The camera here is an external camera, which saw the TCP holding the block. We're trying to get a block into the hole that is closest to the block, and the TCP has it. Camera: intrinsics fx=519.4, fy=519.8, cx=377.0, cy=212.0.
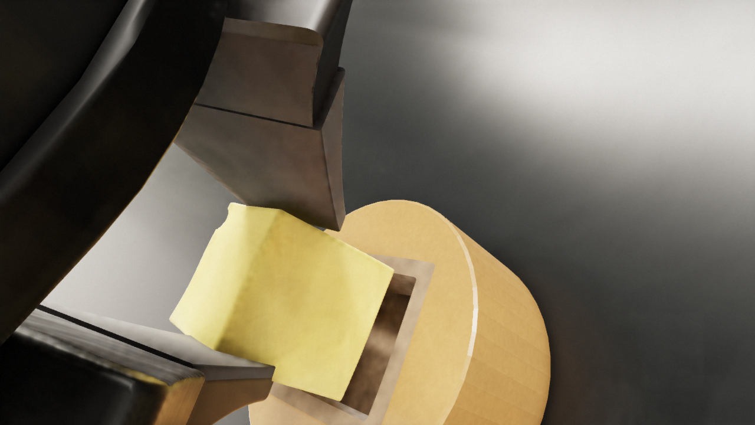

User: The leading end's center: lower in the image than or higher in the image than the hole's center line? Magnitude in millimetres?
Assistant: 1.8 mm higher

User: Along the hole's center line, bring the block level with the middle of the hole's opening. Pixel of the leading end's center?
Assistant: (345, 323)

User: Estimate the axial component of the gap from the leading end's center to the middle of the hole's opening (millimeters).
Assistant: 4.2

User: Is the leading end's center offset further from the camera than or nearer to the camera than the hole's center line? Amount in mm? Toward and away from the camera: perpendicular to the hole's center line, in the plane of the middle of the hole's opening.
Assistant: 1.2 mm further

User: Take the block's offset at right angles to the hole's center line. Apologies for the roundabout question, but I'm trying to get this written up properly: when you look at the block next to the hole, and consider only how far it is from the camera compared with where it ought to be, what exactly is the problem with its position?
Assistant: It's too far from the camera

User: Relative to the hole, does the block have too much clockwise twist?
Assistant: Yes.

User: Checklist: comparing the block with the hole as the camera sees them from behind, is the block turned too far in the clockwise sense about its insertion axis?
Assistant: Yes

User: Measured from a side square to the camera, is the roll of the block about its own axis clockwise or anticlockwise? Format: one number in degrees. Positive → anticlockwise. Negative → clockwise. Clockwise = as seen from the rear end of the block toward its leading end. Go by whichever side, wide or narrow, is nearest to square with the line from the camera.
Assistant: 0

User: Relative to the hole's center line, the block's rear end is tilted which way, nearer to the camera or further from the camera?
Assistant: further

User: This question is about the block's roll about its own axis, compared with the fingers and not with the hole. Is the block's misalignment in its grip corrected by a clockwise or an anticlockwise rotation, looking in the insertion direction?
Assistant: Anticlockwise

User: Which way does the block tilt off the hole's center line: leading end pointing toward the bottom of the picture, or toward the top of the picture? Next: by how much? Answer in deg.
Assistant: 2 degrees up

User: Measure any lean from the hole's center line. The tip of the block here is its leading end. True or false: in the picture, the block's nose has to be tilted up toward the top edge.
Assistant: False

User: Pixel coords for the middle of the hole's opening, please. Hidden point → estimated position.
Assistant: (345, 331)

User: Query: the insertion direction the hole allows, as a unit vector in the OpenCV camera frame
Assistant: [0.65, 0.46, 0.61]

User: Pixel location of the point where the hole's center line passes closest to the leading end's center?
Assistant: (334, 326)

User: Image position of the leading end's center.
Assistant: (334, 318)

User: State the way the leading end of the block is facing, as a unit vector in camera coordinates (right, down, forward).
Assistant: [0.72, 0.44, 0.53]

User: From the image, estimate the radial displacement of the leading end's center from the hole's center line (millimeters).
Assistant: 2.2
